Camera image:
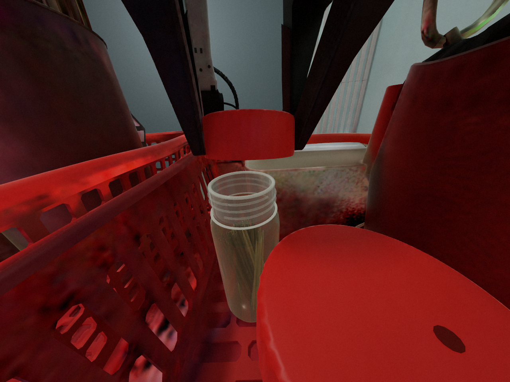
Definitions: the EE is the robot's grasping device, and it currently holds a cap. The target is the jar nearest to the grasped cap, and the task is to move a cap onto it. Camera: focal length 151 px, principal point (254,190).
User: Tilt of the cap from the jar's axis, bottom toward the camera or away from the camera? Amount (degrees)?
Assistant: 8° toward
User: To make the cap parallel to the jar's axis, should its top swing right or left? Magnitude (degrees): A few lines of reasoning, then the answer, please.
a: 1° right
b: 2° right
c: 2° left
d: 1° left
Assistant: Bottom at (249,154)
10 mm back along its center line: (248,133)
If it were straight, that would be at (248,133)
The difference has a component of 0.7 px right
At about 2.12 px/mm, that's 0.7 / 2.12 = 0.3 mm
Its top leans asin(0.3 / 10) = 2° that way, so its bottom points left
Answer: c
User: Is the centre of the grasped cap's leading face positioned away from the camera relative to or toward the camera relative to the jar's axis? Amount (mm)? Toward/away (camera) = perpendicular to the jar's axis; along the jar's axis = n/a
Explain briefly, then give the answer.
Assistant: Bottom at (249,154), jar at (241,181)
Gap along the axis ≈ 12.7 mm
Pushed straight on, it lands at (251,178)
Its miss has a component of 1.9 px away from the camera
Scale that way ≈ 0.72 px/mm
Offset = 1.9 / 0.72 = 2.6 mm
Answer: 2.6 mm away
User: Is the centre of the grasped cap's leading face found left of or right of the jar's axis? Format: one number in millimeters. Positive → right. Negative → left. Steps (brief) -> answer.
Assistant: Bottom at (249,154), jar at (241,181)
Gap along the axis ≈ 12.7 mm
Pushed straight on, it lands at (251,178)
Its miss has a component of 9.6 px right
Scale that way ≈ 1.91 px/mm
Offset = 9.6 / 1.91 = 5.0 mm
Answer: 5.0
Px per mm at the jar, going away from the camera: 0.7
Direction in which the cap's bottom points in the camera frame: [0.02, 0.95, 0.32]
